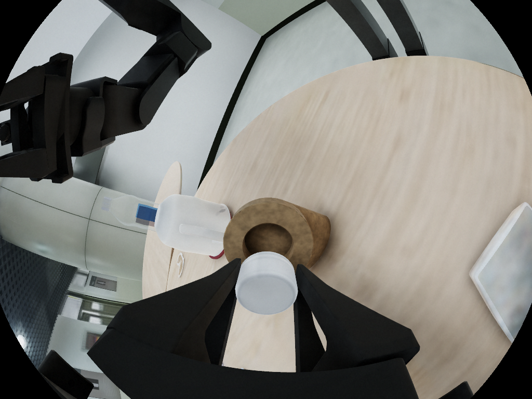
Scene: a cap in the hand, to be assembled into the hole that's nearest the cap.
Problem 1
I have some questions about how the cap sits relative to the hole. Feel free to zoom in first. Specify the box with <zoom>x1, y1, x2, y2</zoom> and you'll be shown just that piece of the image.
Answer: <zoom>180, 210, 320, 350</zoom>
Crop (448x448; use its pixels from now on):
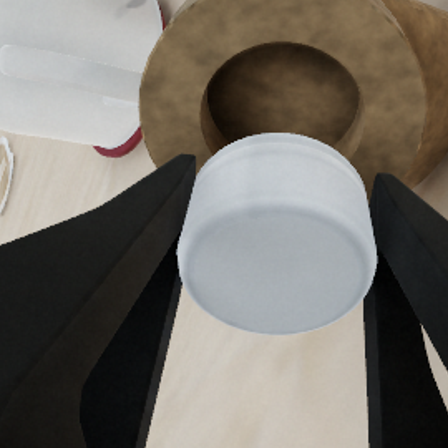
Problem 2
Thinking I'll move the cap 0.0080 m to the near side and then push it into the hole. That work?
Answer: No. Swing the cap's tail end 4 degrees to the near side, pivoting on its leading end. Then make that move, and push it straight in.
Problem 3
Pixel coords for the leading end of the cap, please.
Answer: (278, 199)
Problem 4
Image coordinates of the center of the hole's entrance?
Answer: (282, 120)
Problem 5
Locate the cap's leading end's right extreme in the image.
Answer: (361, 200)
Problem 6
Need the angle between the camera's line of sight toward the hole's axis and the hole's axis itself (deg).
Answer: 26 degrees
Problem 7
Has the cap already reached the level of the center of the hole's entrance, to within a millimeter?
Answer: No
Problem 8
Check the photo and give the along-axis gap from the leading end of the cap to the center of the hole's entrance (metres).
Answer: 0.0181 m
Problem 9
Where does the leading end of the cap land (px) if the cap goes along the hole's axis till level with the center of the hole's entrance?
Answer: (280, 153)
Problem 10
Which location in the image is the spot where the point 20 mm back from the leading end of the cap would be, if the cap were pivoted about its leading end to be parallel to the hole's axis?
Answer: (276, 264)
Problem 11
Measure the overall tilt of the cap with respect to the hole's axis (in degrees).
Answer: 4 degrees
